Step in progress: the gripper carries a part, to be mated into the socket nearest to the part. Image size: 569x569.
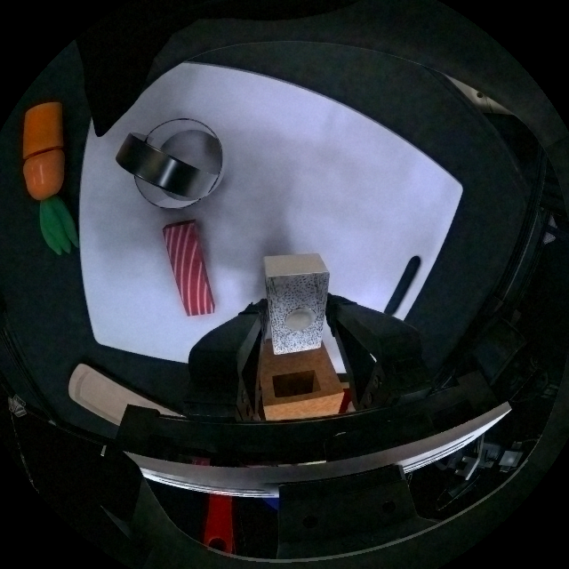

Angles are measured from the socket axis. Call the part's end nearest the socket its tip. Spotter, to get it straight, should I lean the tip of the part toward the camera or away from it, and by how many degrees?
Toward the camera, 9°

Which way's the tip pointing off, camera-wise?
Away from the camera.

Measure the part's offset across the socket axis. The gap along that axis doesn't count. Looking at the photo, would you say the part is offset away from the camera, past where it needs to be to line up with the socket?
Yes
